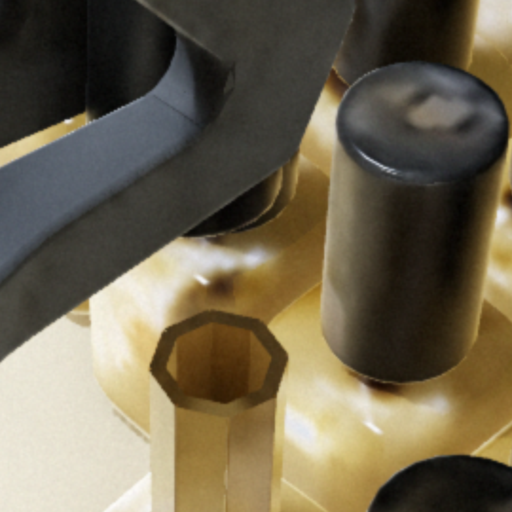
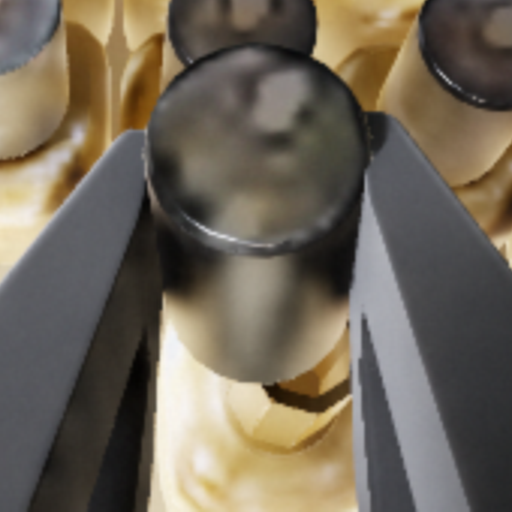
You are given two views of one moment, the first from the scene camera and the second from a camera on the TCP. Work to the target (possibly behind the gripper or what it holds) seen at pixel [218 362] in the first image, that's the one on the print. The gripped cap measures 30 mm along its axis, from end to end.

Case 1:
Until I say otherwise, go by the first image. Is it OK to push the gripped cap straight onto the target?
No. Swing the gripped cap's top 2 degrees to the left and 9 degrees nearer to the camera, pivoting on its leading end. Move the gripped cap 3.1 mm to the right and 5.4 mm nearer to the camera. Then slide it straight on.
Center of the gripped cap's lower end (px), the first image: [183, 182]
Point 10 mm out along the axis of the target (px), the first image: [220, 285]
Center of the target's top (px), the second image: [307, 346]
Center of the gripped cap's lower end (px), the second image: [258, 291]
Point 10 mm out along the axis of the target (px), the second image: [321, 326]
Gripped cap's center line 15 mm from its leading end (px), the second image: [258, 222]
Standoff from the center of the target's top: 16.3 mm
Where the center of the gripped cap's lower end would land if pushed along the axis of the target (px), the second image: [243, 328]
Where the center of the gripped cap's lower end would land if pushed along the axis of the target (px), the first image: [183, 313]
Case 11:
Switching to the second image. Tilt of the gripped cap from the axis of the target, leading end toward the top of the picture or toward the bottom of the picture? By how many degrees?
8 degrees down
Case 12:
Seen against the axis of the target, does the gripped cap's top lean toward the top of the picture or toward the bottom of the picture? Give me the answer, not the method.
Up
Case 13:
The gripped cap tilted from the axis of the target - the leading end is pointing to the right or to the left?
Right
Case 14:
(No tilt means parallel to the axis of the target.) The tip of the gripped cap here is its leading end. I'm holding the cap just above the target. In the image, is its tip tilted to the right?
Yes
